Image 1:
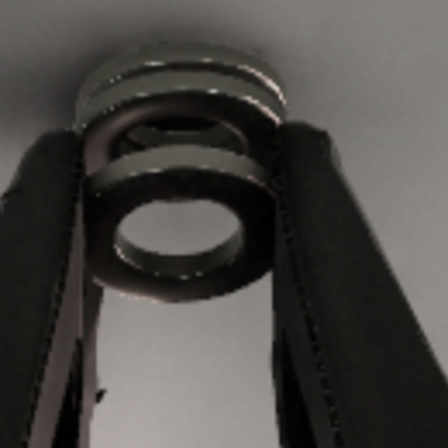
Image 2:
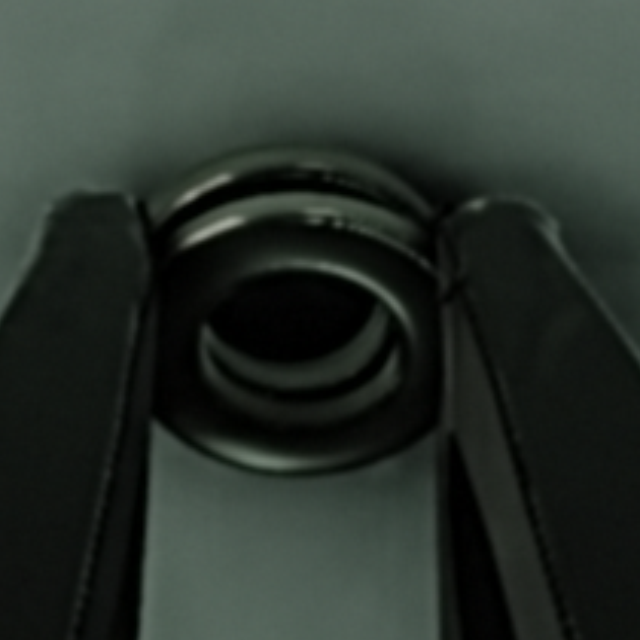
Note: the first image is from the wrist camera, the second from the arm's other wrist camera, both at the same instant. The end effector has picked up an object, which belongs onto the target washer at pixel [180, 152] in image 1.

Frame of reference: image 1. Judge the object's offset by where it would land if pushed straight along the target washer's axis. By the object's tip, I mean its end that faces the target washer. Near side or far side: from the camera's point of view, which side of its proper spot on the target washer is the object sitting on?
Far side

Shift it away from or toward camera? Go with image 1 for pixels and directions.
Toward

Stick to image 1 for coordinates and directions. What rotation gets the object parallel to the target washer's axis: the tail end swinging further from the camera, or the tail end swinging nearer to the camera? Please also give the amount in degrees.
7° further

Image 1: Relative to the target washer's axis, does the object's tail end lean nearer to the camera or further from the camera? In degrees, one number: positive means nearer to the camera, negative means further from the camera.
7
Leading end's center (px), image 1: [178, 216]
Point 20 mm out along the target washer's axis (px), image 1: [187, 437]
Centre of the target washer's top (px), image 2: [293, 313]
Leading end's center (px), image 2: [299, 329]
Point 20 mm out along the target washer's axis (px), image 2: [293, 530]
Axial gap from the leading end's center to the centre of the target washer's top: 4.4 mm
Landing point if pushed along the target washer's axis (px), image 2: [299, 285]
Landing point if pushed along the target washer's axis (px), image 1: [177, 163]
